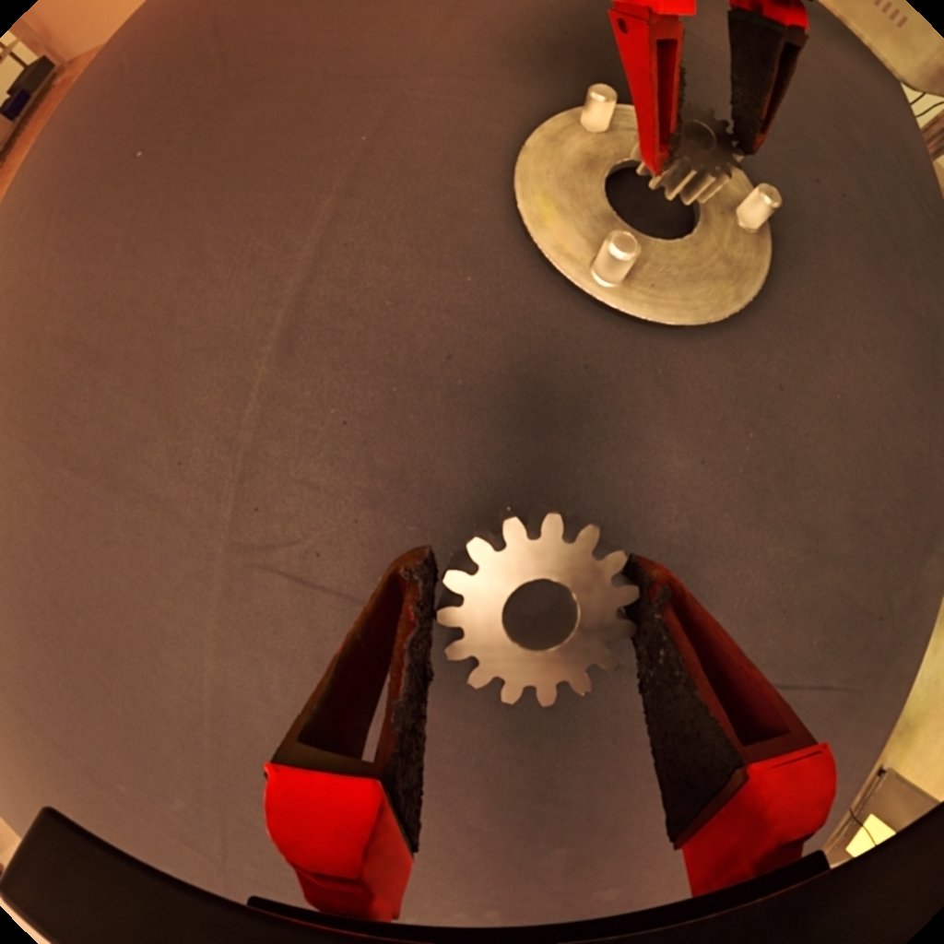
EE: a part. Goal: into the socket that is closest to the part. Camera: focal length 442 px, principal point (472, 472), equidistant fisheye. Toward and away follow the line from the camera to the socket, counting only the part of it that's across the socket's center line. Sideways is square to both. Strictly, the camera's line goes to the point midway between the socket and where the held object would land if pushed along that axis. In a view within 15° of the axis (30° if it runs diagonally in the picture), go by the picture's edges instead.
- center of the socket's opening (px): (654, 196)
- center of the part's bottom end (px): (674, 164)
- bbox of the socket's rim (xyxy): [605, 158, 700, 239]
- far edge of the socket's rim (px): (671, 168)
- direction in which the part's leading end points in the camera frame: [-0.01, -0.11, 0.99]
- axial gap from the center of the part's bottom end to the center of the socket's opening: 27.9 mm
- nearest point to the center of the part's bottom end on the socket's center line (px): (673, 163)
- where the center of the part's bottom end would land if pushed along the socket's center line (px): (655, 197)

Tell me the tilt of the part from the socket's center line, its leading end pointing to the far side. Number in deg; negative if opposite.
+4

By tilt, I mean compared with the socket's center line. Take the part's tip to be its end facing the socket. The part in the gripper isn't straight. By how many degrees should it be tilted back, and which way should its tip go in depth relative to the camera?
4°, tip toward the camera

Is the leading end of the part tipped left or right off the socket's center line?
left

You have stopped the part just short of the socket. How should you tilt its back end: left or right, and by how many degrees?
Left, 5°
